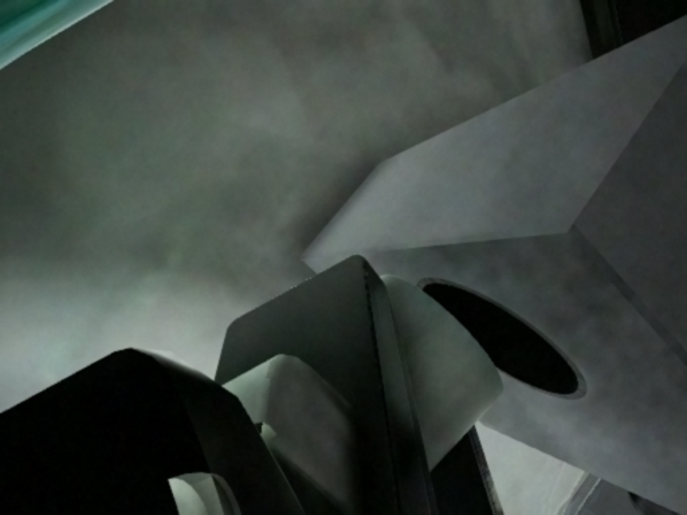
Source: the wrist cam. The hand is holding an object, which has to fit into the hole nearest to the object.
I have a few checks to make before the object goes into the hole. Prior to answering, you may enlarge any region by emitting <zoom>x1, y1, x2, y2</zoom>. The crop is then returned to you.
<zoom>267, 80, 687, 500</zoom>
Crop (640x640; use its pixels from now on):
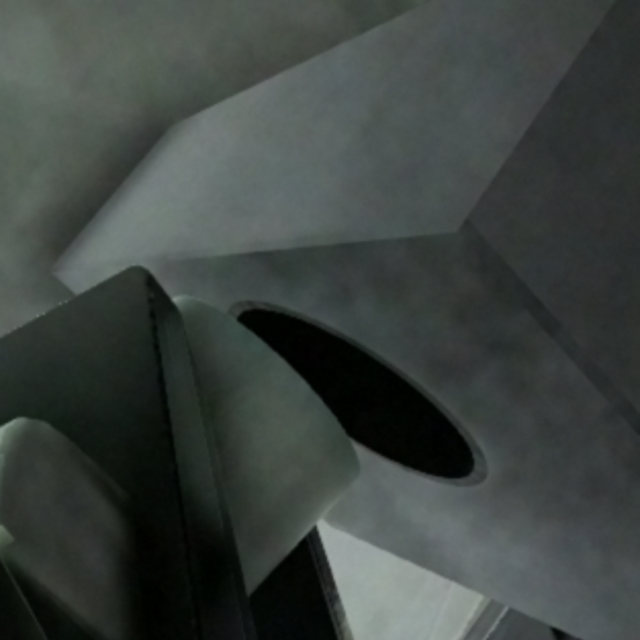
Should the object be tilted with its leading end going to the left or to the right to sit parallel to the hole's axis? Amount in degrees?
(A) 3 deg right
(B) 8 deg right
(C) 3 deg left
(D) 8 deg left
D
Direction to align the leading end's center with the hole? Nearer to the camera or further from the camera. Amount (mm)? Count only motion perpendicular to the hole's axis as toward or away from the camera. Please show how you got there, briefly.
Leading end at (260,387), hole at (345,394)
Gap along the axis ≈ 4.3 mm
Pushed straight in, it lands at (286,351)
Its miss has a component of 2.5 px nearer to the camera
Scale that way ≈ 3.22 px/mm
Offset = 2.5 / 3.22 = 0.8 mm
Final answer: 0.8 mm further
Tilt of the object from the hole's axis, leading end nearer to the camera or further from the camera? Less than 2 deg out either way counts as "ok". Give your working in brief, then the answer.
Leading end at (260,387)
10 mm back along its center line: (184,464)
If it were straight, that would be at (196,476)
The difference has a component of 0.3 px nearer to the camera
At about 1.49 px/mm, that's 0.3 / 1.49 = 0.2 mm
Its back end leans asin(0.2 / 10) = 1° that way, so its leading end points further from the camera
Final answer: ok
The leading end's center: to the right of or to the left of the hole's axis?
Left
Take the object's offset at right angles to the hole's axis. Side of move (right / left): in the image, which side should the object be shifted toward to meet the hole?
Right
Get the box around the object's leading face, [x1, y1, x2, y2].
[172, 294, 361, 479]
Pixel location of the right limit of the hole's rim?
(465,477)
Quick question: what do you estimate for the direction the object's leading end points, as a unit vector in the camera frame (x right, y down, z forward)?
[0.72, -0.65, 0.23]
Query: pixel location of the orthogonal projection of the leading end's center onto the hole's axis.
(320,432)
